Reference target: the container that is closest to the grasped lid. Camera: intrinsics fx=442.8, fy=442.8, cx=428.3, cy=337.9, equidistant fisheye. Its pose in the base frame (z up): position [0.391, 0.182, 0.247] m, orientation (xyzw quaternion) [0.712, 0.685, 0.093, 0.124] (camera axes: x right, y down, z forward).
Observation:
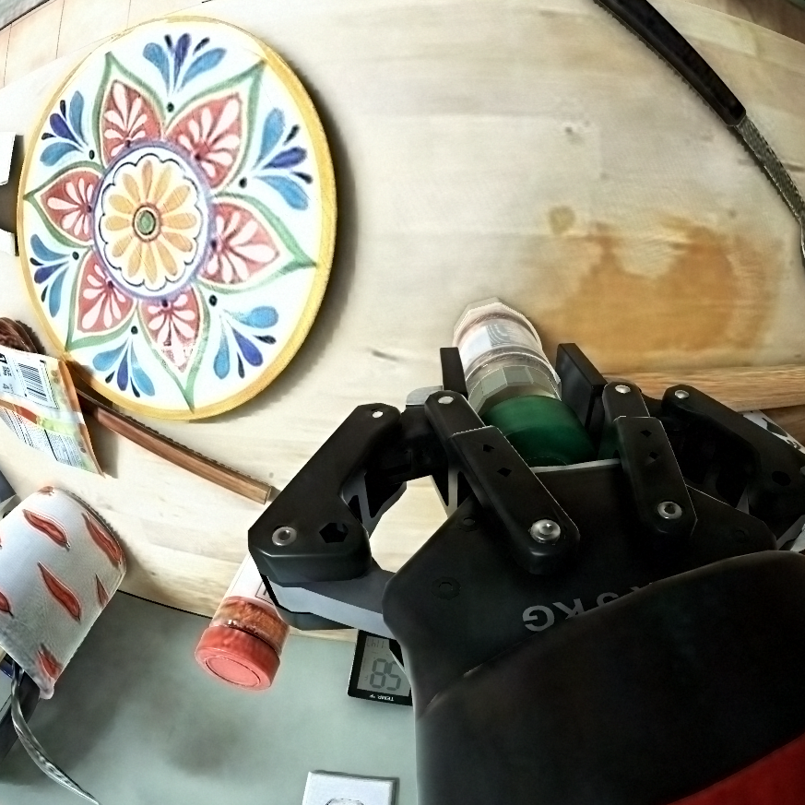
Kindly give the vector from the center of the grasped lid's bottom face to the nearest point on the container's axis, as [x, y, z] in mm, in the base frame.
[-2.2, -0.7, 0.0]

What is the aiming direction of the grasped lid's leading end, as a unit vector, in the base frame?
[-0.15, -0.04, -0.99]

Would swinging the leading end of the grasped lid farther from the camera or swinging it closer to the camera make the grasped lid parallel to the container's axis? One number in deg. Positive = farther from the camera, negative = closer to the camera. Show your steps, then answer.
If it were straight, the grasped lid would be seen about 33° from end-on
It's seen about 42° from end-on
Its back end leans 42 - 33 = 9° farther from the camera, so its leading end points closer to the camera
Final answer: 9

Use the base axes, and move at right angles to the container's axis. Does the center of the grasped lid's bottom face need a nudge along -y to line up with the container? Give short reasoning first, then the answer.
Move right ≈ 0.0 mm, along [-0.29, 0.96, 0.00]
Move farther from the camera ≈ -2.2 mm, along [0.96, 0.29, 0.00]
y: 0.0 × 0.96 + -2.2 × 0.29 = -0.6 mm
Final answer: yes

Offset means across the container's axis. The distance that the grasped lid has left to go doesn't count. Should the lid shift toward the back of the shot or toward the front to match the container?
Toward the front

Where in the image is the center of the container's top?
(519, 426)

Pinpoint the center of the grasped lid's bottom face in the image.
(524, 444)

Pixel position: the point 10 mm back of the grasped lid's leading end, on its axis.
(530, 464)

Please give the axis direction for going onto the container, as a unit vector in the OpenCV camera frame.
[0.04, -0.30, 0.95]

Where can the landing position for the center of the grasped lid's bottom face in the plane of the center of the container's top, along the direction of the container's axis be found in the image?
(520, 431)

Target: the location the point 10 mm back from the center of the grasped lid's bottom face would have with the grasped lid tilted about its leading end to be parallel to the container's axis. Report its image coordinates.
(529, 460)
